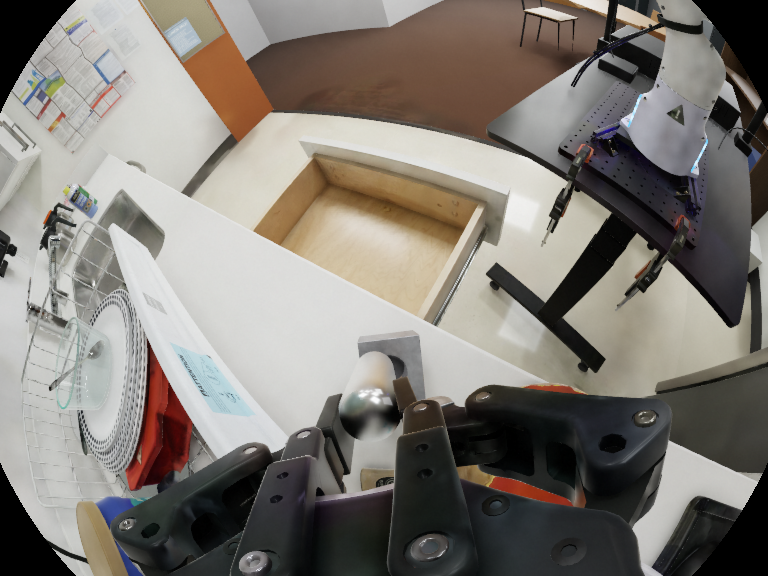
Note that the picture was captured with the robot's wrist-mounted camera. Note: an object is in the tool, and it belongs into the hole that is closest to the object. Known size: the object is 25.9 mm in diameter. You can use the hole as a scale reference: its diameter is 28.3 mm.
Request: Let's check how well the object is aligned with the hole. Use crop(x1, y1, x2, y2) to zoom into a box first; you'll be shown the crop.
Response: crop(320, 320, 460, 460)
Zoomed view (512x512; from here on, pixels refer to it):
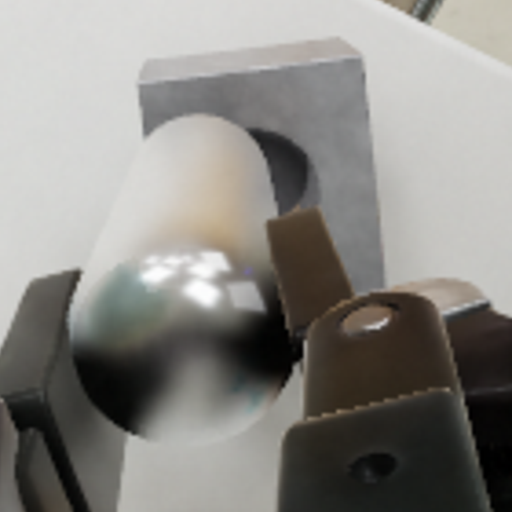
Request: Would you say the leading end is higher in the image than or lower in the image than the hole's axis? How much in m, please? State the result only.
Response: 0.0072 m higher
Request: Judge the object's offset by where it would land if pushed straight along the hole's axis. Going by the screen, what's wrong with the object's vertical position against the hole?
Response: It's high
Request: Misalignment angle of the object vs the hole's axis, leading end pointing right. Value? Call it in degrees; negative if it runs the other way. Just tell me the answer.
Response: 1.5
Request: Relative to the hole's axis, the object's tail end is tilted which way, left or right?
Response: Left
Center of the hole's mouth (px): (251, 196)
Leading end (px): (200, 180)
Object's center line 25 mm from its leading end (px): (196, 212)
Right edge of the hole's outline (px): (320, 195)
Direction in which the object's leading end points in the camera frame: [-0.01, 0.07, 1.00]
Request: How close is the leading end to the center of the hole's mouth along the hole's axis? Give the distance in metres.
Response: Can't tell exactly when looking along the axis: probably 0.0040 to 0.0270 m. A side view would help.
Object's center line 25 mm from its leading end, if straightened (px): (201, 215)
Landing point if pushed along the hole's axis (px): (199, 162)
